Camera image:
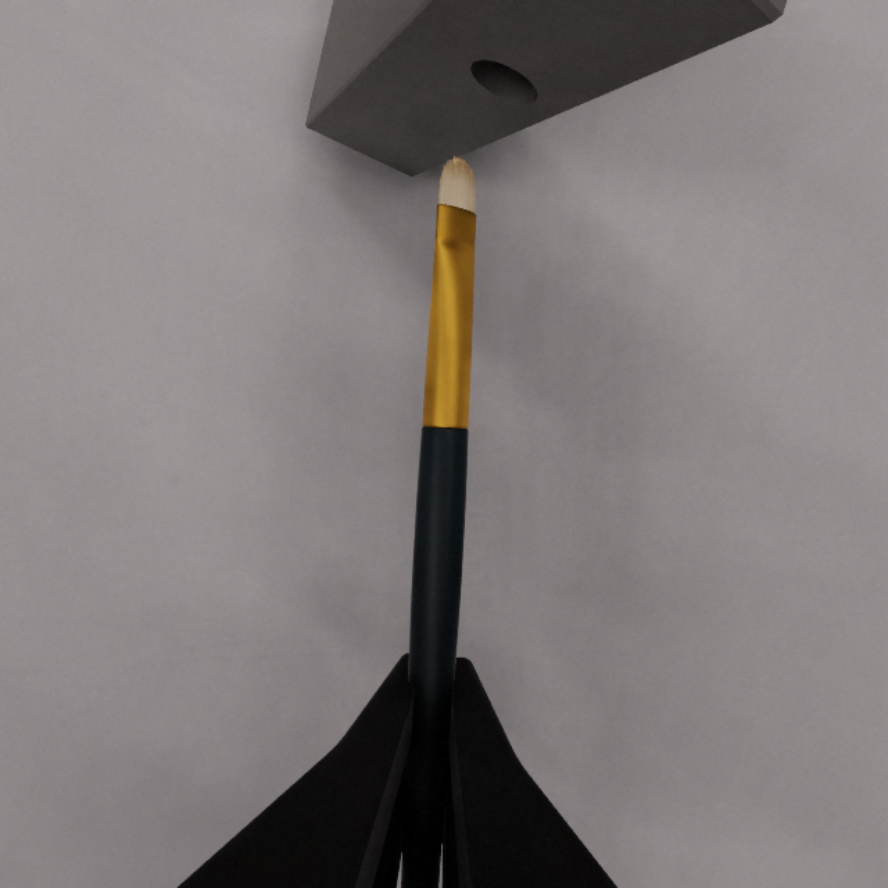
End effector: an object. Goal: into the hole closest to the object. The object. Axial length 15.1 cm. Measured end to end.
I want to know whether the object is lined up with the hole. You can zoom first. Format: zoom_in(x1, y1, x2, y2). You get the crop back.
zoom_in(380, 0, 690, 310)
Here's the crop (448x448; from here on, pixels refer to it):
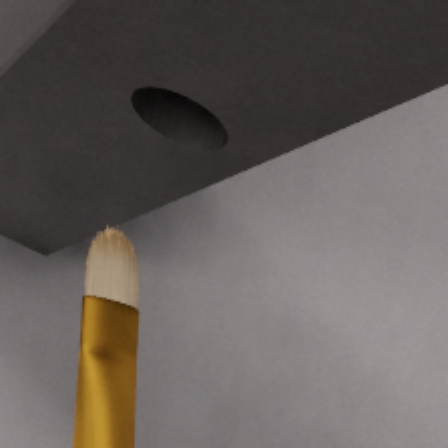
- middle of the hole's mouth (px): (180, 120)
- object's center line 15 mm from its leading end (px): (108, 367)
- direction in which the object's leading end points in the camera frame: [0.05, -1.00, -0.05]
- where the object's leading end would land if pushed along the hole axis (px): (144, 119)
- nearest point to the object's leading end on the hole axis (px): (151, 229)
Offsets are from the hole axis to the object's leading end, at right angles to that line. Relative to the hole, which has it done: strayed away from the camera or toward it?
away
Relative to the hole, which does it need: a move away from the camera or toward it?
toward
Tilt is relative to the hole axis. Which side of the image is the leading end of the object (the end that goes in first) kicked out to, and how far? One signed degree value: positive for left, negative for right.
12°
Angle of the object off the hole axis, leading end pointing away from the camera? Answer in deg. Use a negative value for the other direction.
5
